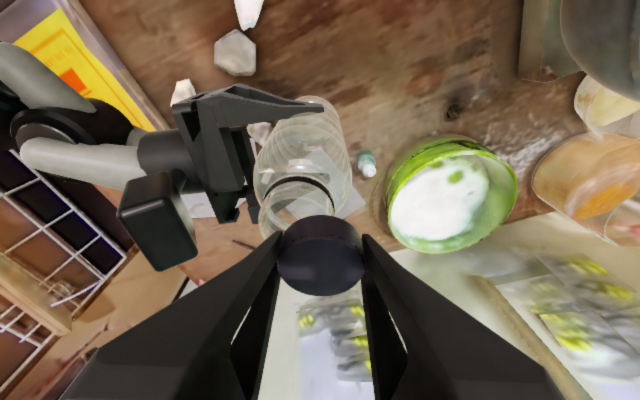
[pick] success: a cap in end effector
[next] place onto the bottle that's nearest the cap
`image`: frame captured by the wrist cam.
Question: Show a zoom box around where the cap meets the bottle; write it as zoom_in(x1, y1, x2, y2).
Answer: zoom_in(270, 140, 480, 350)
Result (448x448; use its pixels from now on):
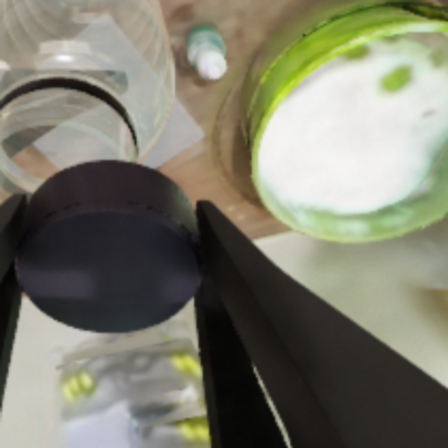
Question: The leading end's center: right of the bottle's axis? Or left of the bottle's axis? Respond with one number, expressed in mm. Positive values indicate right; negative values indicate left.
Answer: 13.0
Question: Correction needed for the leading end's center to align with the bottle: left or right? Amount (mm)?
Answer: Left, 13.0 mm
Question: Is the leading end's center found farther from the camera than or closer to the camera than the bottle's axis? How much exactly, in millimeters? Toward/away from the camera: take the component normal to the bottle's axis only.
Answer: Farther, 5.7 mm
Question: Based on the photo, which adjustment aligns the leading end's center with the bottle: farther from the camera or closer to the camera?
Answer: Closer
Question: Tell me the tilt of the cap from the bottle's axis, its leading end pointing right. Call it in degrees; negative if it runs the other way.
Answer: 1
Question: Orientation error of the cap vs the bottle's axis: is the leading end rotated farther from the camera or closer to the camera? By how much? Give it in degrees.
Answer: 0°
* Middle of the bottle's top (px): [55, 187]
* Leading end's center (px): [110, 228]
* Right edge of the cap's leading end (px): [195, 235]
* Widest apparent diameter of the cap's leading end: 173 px
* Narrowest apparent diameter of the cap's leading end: 126 px
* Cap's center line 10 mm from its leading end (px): [109, 263]
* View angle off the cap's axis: 44°
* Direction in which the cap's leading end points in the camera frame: [0.02, -0.54, 0.84]
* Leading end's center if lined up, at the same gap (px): [52, 205]
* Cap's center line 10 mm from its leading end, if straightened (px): [109, 263]
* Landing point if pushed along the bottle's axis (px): [110, 210]
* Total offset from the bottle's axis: 14.2 mm
